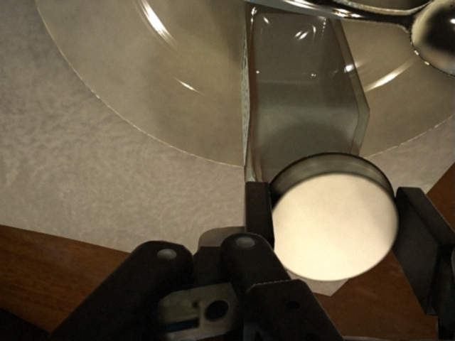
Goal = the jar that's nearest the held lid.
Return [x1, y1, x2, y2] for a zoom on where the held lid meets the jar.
[225, 100, 455, 330]
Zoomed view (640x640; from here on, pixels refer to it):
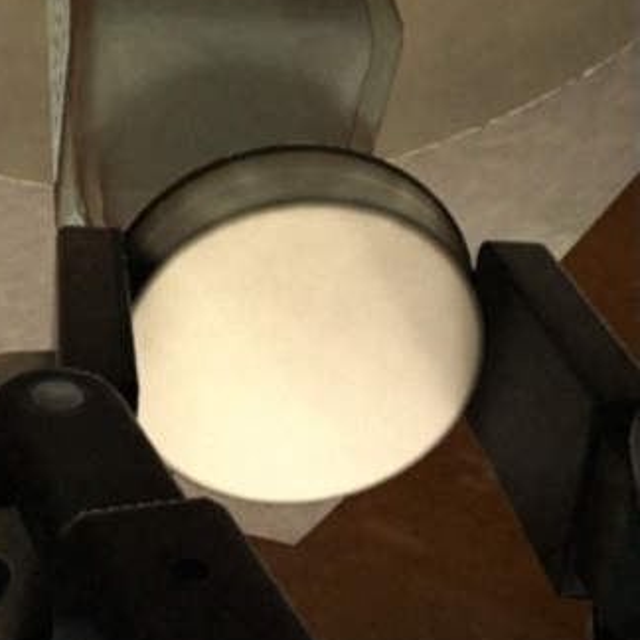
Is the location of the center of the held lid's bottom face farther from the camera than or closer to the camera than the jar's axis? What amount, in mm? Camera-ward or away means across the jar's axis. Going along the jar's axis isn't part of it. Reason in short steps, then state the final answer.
Leading end at (283, 307), jar at (240, 267)
Gap along the axis ≈ 7.5 mm
Pushed straight on, it lands at (275, 261)
Its miss has a component of 0.5 px closer to the camera
Scale that way ≈ 5.67 px/mm
Offset = 0.5 / 5.67 = 0.1 mm
Final answer: 0.1 mm closer
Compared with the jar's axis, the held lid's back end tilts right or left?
right
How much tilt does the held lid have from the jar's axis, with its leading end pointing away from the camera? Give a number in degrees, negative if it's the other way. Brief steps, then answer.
If it were straight, the held lid would be seen about 48° from end-on
It's seen about 34° from end-on
Its back end leans 48 - 34 = 14° closer to the camera, so its leading end points farther from the camera
Final answer: +14
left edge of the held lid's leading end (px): (101, 340)
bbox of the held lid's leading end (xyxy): [98, 140, 471, 455]
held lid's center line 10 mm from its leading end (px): (297, 355)
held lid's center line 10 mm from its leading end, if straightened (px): (295, 372)
